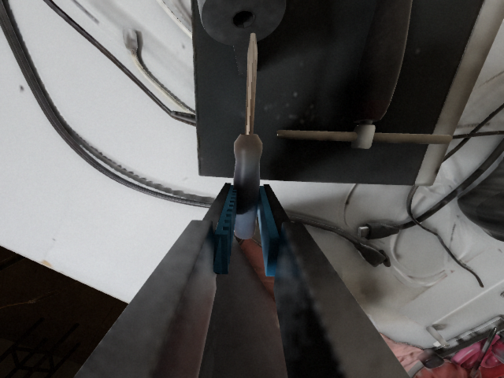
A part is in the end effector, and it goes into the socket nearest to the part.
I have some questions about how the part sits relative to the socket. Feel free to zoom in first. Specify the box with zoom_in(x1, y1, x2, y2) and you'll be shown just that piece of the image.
zoom_in(160, 0, 300, 140)
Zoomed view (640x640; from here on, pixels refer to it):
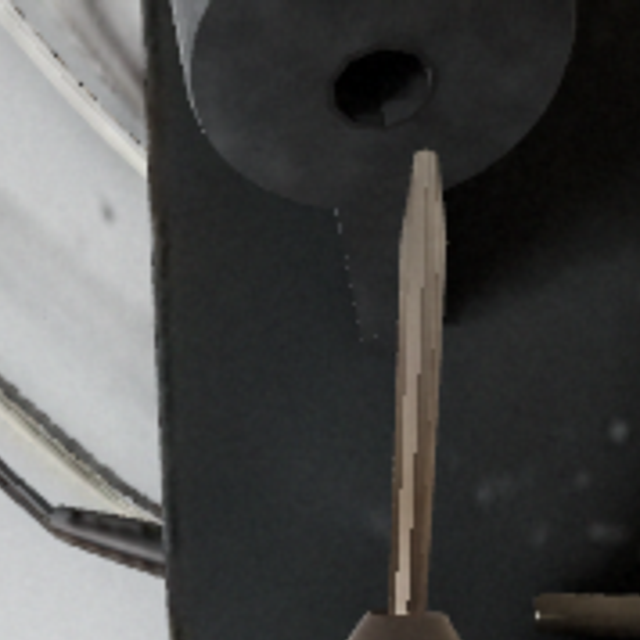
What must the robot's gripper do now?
Swing the part's back end 11 deg right and 8 deg toward the camera, pivoting on its leading end. Move the part 3.1 mm left and 1.8 mm toward the camera. Then slide it straight in.
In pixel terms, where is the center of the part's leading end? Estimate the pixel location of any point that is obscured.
(426, 148)
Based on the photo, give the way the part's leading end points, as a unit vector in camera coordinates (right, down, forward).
[0.05, -0.89, -0.45]
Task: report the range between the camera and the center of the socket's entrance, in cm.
8.1 cm
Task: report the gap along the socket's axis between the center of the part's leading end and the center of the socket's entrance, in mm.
3.2 mm
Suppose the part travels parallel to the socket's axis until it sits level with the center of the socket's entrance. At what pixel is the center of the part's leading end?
(421, 98)
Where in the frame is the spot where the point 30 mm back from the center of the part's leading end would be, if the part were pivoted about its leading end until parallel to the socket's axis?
(466, 544)
